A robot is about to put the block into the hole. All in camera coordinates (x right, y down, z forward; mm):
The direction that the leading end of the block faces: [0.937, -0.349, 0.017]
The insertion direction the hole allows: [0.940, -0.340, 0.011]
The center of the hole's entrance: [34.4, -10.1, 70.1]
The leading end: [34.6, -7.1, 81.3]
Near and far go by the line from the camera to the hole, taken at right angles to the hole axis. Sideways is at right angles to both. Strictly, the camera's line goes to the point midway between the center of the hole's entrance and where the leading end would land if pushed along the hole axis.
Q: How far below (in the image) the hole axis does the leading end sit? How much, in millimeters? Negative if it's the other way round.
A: 2.4
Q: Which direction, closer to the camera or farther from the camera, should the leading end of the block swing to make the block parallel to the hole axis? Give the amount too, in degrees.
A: 0°
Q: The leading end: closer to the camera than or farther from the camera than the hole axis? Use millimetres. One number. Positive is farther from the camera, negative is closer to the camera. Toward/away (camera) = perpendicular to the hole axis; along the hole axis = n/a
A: 11.3
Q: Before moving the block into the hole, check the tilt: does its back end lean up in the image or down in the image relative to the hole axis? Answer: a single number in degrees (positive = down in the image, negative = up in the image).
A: 1
